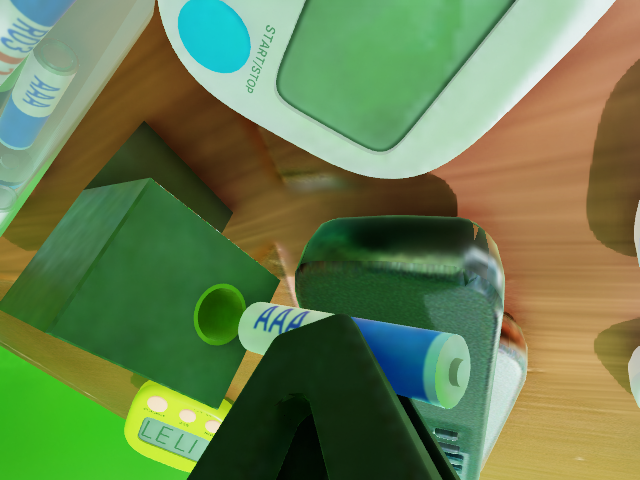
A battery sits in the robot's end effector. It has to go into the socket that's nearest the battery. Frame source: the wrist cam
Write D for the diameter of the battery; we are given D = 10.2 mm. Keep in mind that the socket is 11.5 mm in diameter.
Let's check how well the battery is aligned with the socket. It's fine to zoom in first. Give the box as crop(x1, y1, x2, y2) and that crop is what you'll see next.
crop(120, 160, 400, 440)
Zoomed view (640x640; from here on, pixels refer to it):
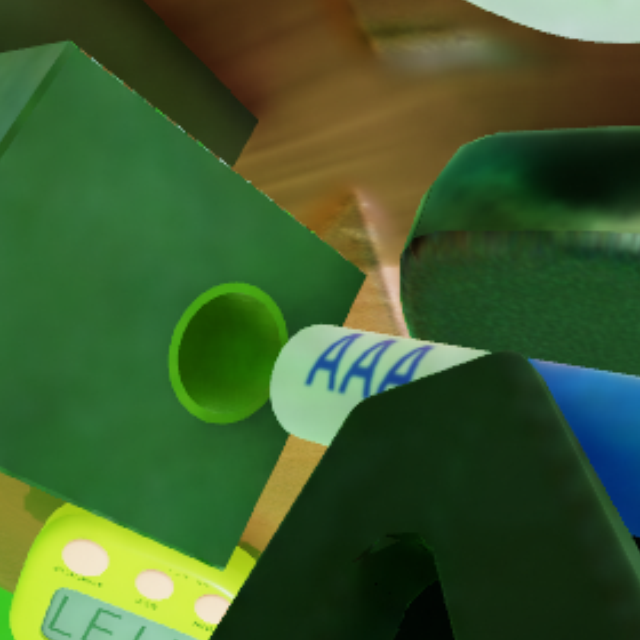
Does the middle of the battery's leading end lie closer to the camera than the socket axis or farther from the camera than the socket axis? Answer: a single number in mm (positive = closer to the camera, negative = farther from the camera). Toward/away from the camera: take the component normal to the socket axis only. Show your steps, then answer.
Leading end at (313, 380), socket at (231, 352)
Gap along the axis ≈ 9.7 mm
Pushed straight in, it lands at (251, 366)
Its miss has a component of 22.5 px farther from the camera
Scale that way ≈ 8.53 px/mm
Offset = 22.5 / 8.53 = 2.6 mm
Final answer: -2.6
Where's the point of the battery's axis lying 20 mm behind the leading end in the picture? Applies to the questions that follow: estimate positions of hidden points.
(475, 417)
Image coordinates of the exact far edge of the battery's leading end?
(354, 389)
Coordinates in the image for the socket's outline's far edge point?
(278, 363)
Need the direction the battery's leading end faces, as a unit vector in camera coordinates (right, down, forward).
[-0.73, -0.01, 0.69]
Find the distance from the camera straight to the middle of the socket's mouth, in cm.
10.3 cm
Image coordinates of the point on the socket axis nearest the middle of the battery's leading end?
(293, 366)
